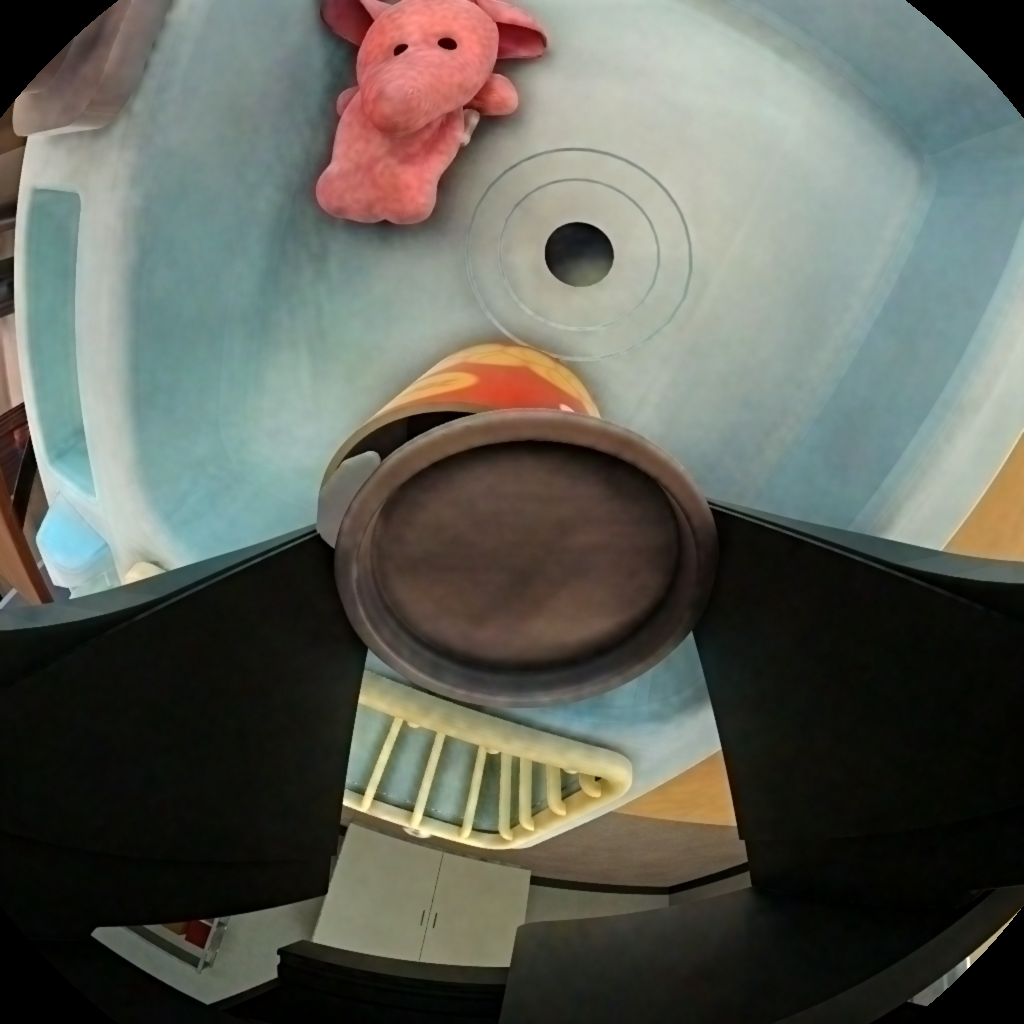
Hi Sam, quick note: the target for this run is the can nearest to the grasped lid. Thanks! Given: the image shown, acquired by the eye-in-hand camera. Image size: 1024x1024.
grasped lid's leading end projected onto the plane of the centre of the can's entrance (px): (529, 556)
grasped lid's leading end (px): (527, 571)
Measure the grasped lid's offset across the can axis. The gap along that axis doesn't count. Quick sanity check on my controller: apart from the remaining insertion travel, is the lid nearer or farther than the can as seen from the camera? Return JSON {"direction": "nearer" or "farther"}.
{"direction": "nearer"}
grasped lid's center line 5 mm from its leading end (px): (528, 589)
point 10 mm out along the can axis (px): (450, 589)
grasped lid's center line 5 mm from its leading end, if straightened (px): (524, 590)
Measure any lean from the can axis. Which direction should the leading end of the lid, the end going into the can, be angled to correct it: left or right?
right
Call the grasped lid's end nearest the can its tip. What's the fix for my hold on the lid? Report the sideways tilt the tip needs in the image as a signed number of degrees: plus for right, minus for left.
7.9°
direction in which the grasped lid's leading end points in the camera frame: [-0.02, -0.54, 0.84]
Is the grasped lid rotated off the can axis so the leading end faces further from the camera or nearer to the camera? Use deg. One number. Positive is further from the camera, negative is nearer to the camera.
2.6
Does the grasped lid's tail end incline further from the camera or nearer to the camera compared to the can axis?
nearer
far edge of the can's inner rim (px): (445, 645)
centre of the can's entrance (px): (462, 554)
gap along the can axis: 4.4 mm
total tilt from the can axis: 8.3 deg
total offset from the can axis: 13.1 mm
